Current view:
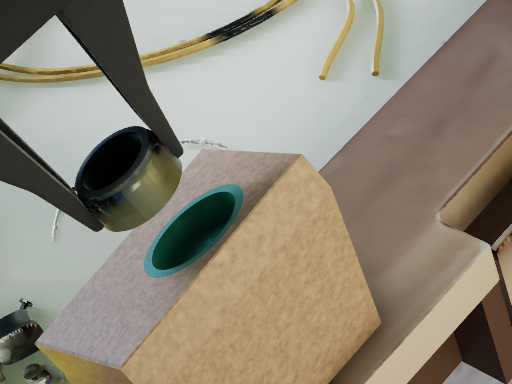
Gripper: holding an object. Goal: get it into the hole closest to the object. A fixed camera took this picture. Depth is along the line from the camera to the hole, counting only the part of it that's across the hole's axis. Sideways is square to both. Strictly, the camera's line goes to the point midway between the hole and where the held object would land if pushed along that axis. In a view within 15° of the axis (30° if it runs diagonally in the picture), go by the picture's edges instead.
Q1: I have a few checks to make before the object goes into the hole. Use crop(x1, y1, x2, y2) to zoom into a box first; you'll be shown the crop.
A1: crop(50, 80, 300, 330)
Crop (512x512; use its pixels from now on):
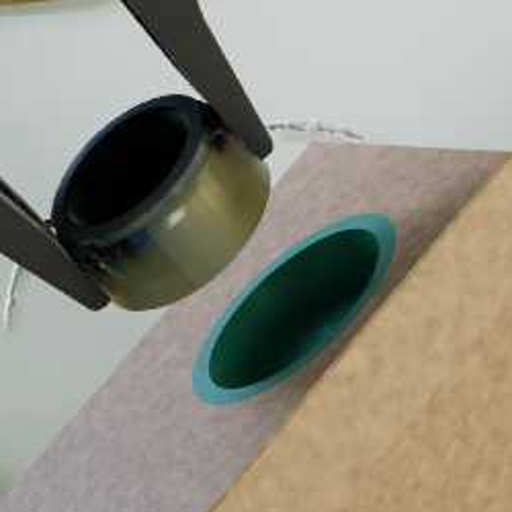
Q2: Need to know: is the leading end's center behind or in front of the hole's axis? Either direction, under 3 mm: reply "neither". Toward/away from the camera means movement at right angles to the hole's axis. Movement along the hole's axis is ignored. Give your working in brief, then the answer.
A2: Leading end at (189, 232), hole at (293, 307)
Gap along the axis ≈ 19.5 mm
Pushed straight in, it lands at (262, 311)
Its miss has a component of 18.7 px away from the viewer
Scale that way ≈ 2.24 px/mm
Offset = 18.7 / 2.24 = 8.3 mm
So: behind
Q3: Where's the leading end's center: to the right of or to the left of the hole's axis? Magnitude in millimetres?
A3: 4.2 mm left
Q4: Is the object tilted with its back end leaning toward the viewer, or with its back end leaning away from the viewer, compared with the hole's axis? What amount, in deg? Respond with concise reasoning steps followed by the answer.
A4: If it were straight, the object would be seen about 69° from end-on
It's seen about 60° from end-on
Its back end leans 69 - 60 = 9° toward the viewer, so its leading end points away from the viewer
So: 9 degrees toward
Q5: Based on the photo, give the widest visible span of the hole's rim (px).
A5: 218
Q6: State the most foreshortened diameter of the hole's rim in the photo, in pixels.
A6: 84
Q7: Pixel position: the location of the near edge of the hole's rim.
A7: (322, 339)
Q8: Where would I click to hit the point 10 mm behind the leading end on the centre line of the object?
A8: (154, 195)
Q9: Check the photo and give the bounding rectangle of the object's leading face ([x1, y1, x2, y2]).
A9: [106, 153, 274, 314]
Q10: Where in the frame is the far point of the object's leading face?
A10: (155, 195)
